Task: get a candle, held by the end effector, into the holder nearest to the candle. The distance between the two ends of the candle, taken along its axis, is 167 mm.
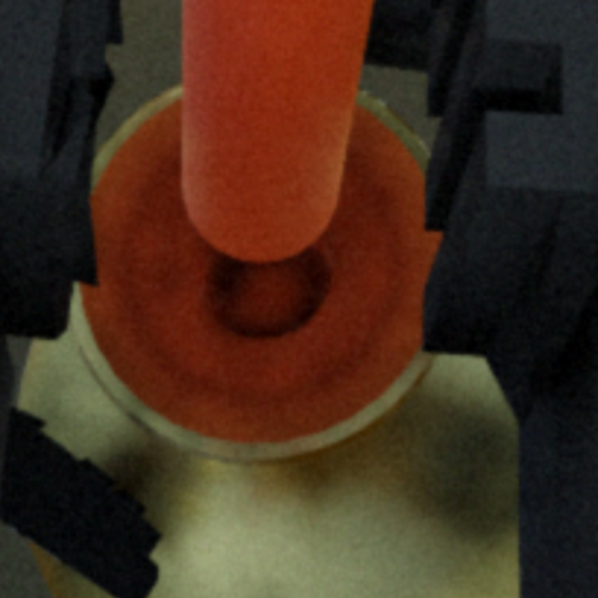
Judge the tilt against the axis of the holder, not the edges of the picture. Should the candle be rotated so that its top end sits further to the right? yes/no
no

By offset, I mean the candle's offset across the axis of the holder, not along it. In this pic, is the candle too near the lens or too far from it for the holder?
Too near

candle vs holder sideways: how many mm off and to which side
1 mm, right
